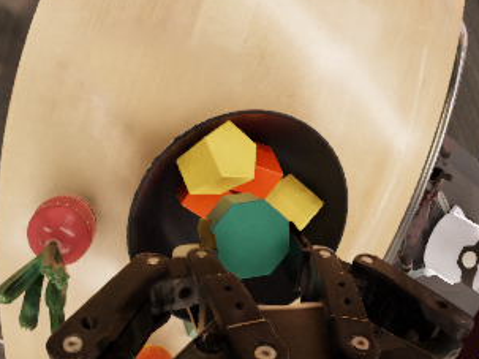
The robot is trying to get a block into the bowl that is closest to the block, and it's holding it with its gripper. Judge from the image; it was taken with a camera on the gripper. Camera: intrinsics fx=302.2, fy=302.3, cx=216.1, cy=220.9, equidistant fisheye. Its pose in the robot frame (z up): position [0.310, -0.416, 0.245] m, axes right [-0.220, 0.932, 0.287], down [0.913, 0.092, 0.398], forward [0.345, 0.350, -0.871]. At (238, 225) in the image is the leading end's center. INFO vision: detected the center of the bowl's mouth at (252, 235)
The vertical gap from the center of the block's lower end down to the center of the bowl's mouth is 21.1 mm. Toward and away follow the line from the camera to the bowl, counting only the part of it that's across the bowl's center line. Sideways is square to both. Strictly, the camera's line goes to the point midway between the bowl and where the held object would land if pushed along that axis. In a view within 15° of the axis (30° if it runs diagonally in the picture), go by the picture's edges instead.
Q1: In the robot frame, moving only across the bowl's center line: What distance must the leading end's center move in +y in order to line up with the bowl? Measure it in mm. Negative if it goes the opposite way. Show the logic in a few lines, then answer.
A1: Move right ≈ 2.6 mm, along [-0.78, 0.62, 0.00]
Move away from the camera ≈ 27.1 mm, along [0.62, 0.78, 0.00]
y: 2.6 × 0.62 + 27.1 × 0.78 = 22.8 mm
Answer: 22.8
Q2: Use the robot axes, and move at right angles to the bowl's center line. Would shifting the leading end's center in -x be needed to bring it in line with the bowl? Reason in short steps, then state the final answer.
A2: Move right ≈ 2.6 mm, along [-0.78, 0.62, 0.00]
Move away from the camera ≈ 27.1 mm, along [0.62, 0.78, 0.00]
x: 2.6 × -0.78 + 27.1 × 0.62 = 14.8 mm
Answer: No
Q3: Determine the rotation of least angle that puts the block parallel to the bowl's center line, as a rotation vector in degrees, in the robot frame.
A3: [-13, 11, 0]
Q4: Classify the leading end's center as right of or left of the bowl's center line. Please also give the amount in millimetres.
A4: Left, 2.6 mm
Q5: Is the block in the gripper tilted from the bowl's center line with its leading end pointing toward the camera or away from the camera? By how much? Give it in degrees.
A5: Away, 17°
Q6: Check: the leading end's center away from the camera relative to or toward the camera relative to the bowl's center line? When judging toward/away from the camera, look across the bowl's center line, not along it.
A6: Toward
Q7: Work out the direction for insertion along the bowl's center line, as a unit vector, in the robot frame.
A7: [0.00, 0.00, -1.00]
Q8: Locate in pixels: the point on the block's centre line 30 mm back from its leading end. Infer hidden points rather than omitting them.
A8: (249, 237)
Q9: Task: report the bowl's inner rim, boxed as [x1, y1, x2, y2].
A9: [130, 113, 346, 325]
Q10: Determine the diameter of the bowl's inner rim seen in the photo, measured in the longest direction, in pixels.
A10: 231 px
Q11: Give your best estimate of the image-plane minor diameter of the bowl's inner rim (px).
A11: 194 px
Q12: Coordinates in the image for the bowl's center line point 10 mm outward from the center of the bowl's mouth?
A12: (258, 241)
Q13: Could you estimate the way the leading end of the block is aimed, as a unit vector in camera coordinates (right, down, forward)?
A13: [-0.11, -0.18, 0.98]
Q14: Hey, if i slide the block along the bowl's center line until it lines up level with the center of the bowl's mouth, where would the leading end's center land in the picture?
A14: (227, 212)
